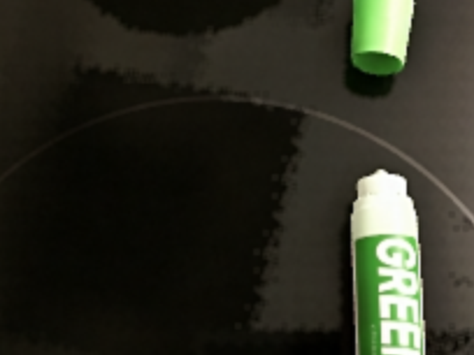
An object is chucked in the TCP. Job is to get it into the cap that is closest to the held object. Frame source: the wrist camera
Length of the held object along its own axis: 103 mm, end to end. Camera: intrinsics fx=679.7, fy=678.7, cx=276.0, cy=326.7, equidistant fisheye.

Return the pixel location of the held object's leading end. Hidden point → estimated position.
(380, 170)
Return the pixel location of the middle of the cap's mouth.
(377, 63)
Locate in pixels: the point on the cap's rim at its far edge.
(376, 73)
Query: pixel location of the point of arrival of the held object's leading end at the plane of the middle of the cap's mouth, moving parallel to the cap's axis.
(392, 60)
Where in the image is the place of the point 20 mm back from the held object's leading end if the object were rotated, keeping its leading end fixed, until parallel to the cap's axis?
(371, 239)
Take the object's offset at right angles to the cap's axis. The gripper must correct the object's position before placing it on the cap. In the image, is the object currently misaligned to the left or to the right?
To the right
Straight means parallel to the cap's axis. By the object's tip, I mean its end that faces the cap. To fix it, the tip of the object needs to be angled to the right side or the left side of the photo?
It needs to be angled to the right side.
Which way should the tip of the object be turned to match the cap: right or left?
Right
